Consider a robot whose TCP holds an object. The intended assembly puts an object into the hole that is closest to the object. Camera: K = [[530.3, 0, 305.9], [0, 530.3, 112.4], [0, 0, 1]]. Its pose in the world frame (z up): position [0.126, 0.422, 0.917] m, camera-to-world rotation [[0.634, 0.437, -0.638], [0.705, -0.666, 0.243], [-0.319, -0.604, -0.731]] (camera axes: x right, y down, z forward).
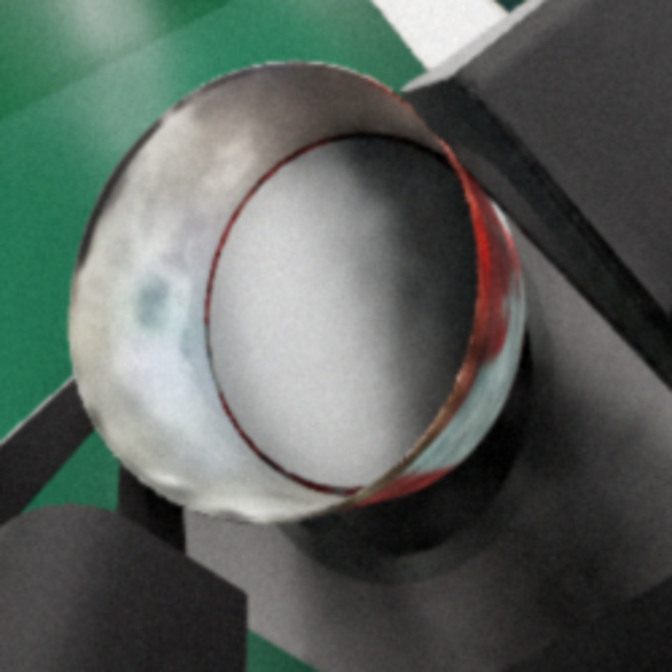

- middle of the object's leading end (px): [341, 288]
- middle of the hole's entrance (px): [361, 344]
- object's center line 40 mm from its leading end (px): [241, 249]
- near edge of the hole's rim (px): [529, 412]
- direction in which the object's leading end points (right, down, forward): [0.52, 0.43, 0.74]
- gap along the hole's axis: 16 mm
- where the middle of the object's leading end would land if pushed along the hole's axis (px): [376, 303]

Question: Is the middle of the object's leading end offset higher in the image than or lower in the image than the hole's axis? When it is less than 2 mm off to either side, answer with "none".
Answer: higher

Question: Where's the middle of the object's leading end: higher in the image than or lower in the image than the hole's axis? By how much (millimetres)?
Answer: higher, 11 mm

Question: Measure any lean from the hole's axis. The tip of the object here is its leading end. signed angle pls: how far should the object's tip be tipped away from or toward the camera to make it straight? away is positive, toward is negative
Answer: -7.4°

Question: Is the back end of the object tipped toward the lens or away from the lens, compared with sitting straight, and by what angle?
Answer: Toward the lens, 7.4°

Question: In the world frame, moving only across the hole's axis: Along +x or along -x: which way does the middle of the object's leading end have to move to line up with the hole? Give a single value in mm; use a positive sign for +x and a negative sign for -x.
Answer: +3

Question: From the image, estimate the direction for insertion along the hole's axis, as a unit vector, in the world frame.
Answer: [0.17, 0.29, -0.94]

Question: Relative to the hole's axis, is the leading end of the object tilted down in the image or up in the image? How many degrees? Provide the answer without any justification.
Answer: up, 1.2 deg

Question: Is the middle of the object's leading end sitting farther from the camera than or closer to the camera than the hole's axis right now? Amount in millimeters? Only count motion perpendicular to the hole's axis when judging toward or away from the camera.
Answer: closer, 1 mm
